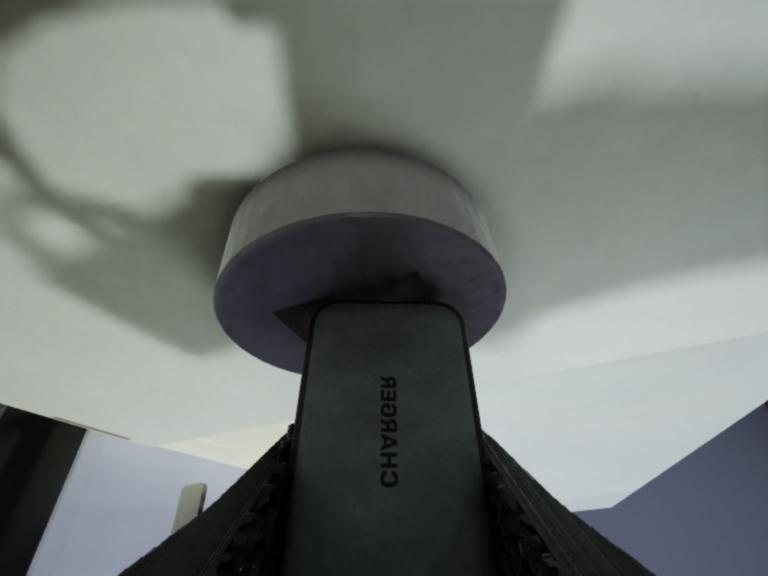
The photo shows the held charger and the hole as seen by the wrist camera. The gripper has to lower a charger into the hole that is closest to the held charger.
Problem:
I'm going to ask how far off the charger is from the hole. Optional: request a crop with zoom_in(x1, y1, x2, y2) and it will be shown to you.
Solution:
zoom_in(300, 136, 740, 576)
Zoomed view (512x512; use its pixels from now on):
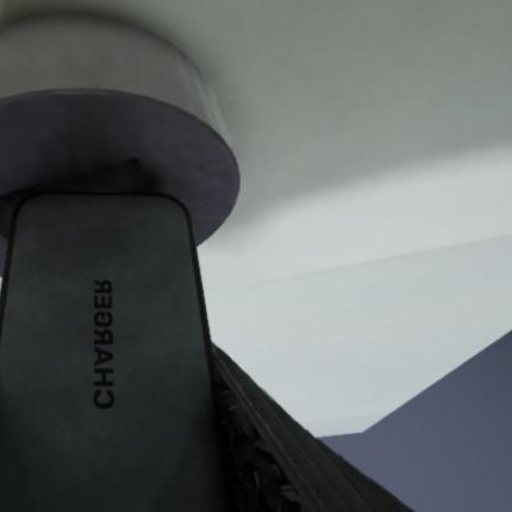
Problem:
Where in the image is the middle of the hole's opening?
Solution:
x=74, y=216
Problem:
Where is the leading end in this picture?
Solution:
x=99, y=222
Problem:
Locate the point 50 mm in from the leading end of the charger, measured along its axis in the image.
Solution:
x=100, y=454
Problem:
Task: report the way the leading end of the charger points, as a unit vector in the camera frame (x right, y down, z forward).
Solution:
[0.00, -0.79, 0.61]
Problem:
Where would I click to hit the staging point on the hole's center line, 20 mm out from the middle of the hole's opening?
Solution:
x=77, y=289
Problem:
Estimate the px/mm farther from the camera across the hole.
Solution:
2.1
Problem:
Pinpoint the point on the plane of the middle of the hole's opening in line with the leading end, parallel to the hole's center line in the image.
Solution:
x=99, y=214
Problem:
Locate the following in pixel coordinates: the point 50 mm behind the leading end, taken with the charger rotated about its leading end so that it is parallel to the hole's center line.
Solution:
x=119, y=454
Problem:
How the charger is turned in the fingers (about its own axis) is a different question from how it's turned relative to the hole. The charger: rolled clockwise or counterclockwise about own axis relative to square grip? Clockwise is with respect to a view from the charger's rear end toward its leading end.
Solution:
Clockwise
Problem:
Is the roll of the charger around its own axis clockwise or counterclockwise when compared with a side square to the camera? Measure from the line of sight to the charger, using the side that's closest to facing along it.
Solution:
Clockwise
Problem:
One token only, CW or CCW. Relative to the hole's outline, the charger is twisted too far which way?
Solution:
CW
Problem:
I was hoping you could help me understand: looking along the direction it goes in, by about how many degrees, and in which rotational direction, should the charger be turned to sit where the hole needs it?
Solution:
21.8° counterclockwise
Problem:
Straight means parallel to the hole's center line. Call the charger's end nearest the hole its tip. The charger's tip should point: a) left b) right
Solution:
a
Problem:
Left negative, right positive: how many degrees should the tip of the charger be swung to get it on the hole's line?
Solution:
-3.9°
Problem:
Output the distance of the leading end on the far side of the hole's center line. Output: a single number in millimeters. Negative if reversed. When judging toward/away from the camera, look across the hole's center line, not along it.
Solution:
0
